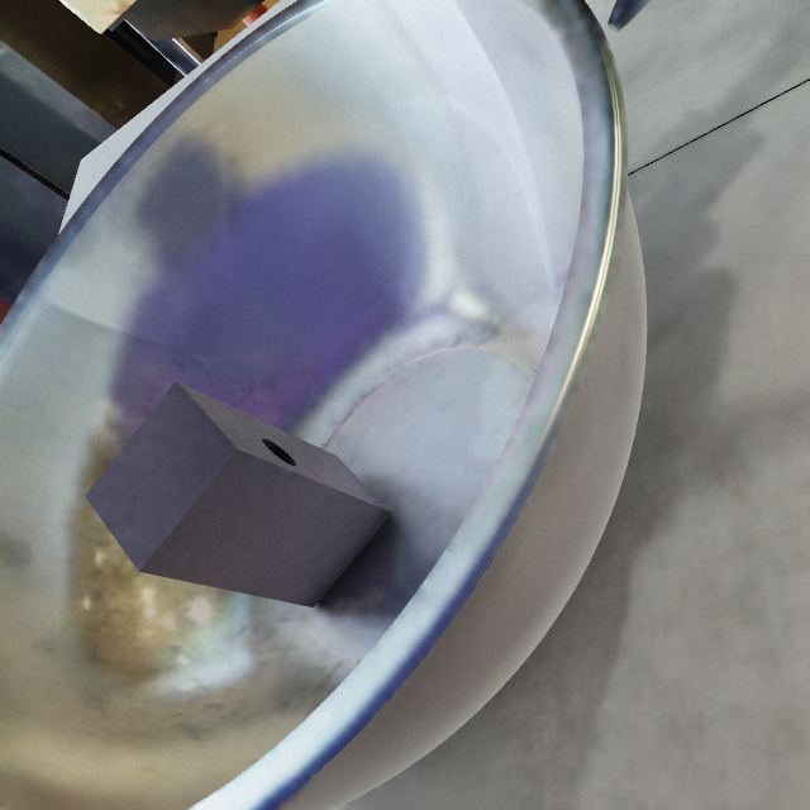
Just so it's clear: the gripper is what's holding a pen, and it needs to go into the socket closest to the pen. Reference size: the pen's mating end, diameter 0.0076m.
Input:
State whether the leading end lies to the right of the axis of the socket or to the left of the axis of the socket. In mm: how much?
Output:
left, 2 mm
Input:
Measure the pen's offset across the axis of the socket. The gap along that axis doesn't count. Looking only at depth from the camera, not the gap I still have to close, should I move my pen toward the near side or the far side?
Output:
Toward the far side.
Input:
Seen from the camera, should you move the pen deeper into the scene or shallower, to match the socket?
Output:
Deeper
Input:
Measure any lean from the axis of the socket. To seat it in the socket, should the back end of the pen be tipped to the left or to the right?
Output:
right
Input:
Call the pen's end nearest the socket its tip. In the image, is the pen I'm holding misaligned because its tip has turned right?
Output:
Yes
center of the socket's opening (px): (279, 452)
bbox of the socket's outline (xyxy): [262, 438, 296, 465]
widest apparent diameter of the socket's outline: 43 px
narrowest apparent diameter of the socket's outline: 9 px
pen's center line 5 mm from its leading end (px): (627, 6)
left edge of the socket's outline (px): (262, 438)
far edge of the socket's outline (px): (281, 448)
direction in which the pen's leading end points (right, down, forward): [-0.57, 0.81, 0.14]
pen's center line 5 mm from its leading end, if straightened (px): (628, 7)
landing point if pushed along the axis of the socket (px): (270, 450)
